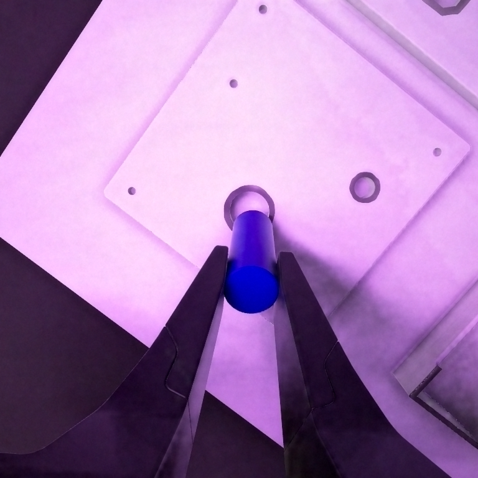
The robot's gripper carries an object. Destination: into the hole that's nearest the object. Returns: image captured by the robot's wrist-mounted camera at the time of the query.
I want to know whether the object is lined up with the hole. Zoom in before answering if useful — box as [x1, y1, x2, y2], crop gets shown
[160, 160, 330, 330]
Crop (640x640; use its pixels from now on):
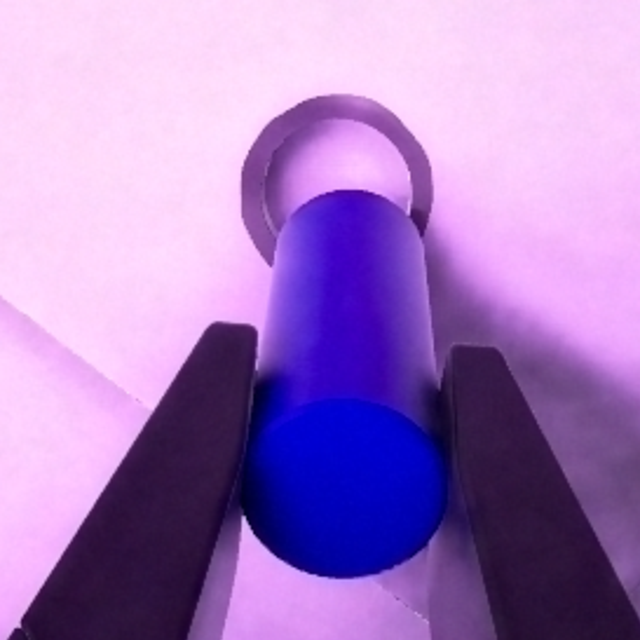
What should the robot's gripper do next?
Tilt the object's back end 15 degrees up in the image, pivoting on its leading end. Shift the object 2 mm left and 6 mm up in the image. Then push it straight in.
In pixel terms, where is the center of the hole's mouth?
x=336, y=195
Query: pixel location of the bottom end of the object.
x=349, y=257
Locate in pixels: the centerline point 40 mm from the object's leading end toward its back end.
x=345, y=435
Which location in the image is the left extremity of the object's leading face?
x=275, y=257
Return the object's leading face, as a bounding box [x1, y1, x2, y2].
[275, 187, 423, 325]
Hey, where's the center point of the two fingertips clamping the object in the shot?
x=334, y=368
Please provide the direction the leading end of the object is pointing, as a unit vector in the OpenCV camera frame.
[0.04, -0.39, 0.92]
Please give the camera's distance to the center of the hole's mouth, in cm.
16.2 cm
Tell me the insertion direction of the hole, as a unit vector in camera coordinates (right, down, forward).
[0.04, -0.14, 0.99]
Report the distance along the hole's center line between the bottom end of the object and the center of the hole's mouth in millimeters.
Unclear from nearly end-on: probably 0 to 17 mm. A side view would help.
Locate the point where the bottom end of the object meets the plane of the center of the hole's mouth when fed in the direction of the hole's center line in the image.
x=349, y=250
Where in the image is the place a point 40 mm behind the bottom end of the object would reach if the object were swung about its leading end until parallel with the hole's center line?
x=346, y=313
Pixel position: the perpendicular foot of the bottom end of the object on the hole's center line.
x=335, y=199
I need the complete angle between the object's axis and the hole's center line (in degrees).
15 degrees
